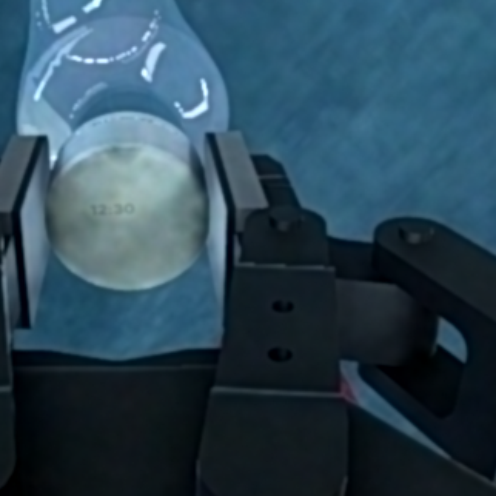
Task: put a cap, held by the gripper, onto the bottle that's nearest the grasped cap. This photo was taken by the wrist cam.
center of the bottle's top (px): (132, 161)
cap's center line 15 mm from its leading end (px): (126, 217)
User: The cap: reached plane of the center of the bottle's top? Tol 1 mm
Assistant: no
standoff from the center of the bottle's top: 0.016 m
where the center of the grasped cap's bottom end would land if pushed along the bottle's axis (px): (122, 152)
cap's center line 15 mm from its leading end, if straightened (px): (133, 216)
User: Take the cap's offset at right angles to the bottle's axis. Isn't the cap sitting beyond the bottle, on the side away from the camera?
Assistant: No
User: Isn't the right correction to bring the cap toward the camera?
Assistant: No
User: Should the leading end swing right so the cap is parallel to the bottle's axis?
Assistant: no
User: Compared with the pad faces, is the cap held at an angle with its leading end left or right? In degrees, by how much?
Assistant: 0°
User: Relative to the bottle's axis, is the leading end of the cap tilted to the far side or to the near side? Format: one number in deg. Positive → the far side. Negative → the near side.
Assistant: 0
